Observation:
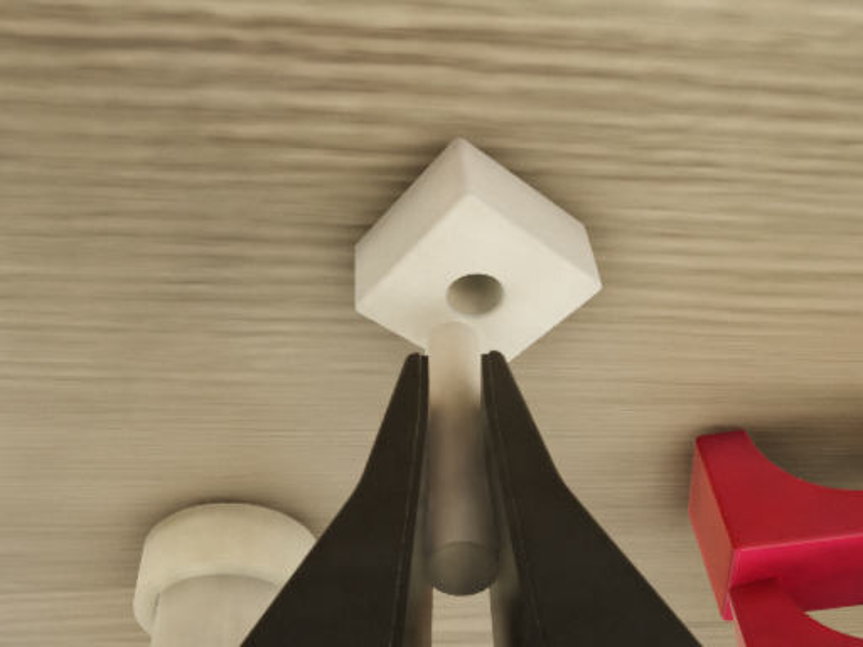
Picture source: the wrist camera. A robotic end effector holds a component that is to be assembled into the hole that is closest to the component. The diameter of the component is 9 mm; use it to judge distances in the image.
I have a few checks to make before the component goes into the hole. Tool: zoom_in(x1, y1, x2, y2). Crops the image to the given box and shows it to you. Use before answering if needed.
zoom_in(310, 250, 640, 580)
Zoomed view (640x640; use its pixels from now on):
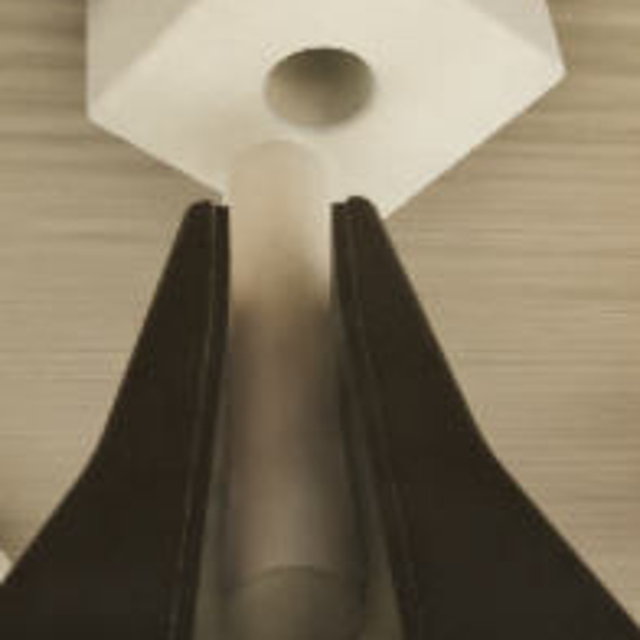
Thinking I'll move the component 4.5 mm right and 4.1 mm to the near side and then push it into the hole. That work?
Not yet. Tilt the component's tail end 2.0° right and 12.4° to the far side, pivoting on its leading end. Then make that move, and push it straight in.
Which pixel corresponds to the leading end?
[277, 184]
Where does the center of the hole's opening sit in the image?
[319, 94]
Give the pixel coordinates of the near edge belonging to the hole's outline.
[314, 51]
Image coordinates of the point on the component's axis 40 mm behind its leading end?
[289, 521]
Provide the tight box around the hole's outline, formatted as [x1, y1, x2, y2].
[262, 51, 375, 136]
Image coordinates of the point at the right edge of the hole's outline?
[376, 87]
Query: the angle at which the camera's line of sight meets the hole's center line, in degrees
42.3°
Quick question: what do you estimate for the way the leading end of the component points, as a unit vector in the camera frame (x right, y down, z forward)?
[0.00, -0.52, 0.85]
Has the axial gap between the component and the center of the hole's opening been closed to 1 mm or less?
no
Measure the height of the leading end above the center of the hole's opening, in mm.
5.8 mm
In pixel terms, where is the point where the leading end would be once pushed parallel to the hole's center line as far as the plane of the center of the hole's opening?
[271, 136]
